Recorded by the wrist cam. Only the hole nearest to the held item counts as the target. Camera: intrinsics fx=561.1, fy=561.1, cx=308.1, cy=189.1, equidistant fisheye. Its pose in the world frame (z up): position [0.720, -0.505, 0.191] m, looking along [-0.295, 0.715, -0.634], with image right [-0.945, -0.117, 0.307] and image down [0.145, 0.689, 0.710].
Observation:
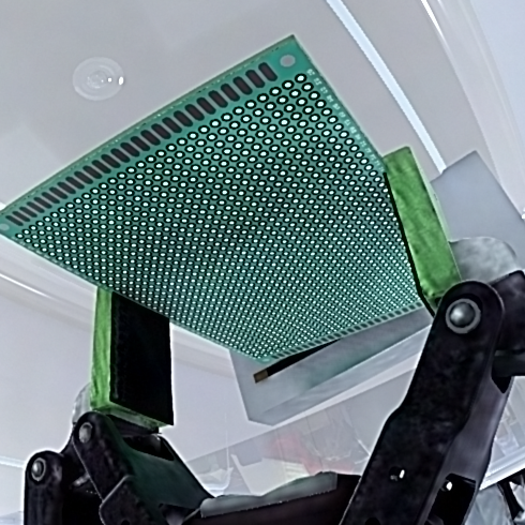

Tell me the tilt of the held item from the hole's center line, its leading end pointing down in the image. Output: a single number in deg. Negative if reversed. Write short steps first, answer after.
Leading end at (360, 328)
50 mm back along its center line: (290, 279)
If it were straight, that would be at (288, 280)
The difference has a component of 1.1 px up in the image
At about 3.35 px/mm, that's 1.1 / 3.35 = 0.3 mm
Its tail end leans asin(0.3 / 50) = 0° that way
Answer: 0
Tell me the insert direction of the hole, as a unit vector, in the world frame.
[-0.60, 0.80, 0.00]
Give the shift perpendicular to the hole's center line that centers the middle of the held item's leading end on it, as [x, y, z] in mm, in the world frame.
[2.8, 2.1, -7.0]
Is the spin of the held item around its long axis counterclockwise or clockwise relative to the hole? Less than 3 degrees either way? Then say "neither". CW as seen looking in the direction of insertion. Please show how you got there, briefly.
Across its leading end, its midline runs from (263, 362) to (468, 286)
Matched to the hole, that would run from (267, 377) to (461, 271)
So it's rolled about 9° clockwise
Answer: clockwise
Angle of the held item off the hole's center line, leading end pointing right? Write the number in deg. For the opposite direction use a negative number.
-1
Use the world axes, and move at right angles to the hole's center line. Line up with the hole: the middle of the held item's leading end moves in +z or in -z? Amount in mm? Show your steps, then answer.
Move right ≈ -5.7 mm, along [-0.75, -0.56, 0.35]
Move down in the image ≈ -5.3 mm, along [0.28, 0.21, 0.94]
z: -5.7 × 0.35 + -5.3 × 0.94 = -7.0 mm
Answer: -z, 7.0 mm
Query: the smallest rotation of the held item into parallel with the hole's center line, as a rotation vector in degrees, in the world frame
[0, 0, 1]
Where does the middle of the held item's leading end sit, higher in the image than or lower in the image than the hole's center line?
lower
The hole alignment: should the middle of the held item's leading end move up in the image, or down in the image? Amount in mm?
up, 5.3 mm
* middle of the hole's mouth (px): (356, 324)
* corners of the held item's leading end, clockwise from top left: (263, 360), (467, 284), (469, 288), (263, 364)
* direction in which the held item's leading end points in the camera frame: [0.46, 0.47, 0.75]
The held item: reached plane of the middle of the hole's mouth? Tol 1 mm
no
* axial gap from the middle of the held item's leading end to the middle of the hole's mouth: 10.1 mm
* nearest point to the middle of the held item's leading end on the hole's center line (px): (345, 317)
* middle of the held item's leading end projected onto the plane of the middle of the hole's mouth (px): (371, 335)
